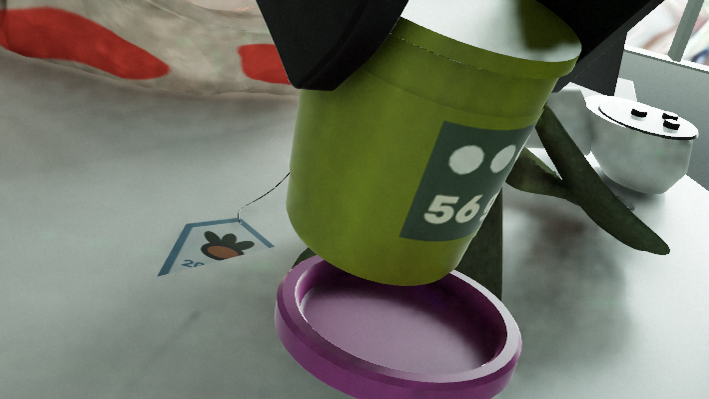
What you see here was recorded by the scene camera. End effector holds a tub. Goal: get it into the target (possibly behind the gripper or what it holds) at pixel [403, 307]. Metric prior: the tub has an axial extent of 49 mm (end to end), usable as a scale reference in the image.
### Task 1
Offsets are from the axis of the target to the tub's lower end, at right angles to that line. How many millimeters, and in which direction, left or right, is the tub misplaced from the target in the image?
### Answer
9.5 mm, left
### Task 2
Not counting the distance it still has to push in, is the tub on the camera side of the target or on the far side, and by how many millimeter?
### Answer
On the far side, 8.8 mm.
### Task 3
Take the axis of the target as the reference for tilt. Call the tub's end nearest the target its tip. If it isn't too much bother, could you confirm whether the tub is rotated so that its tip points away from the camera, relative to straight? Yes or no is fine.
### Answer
Yes
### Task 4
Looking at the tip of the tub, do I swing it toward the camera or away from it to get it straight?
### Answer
Toward
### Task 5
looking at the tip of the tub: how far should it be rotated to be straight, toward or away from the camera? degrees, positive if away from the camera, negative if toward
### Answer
-7°
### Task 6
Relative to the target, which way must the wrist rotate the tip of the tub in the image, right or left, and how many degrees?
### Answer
Right, 6 degrees
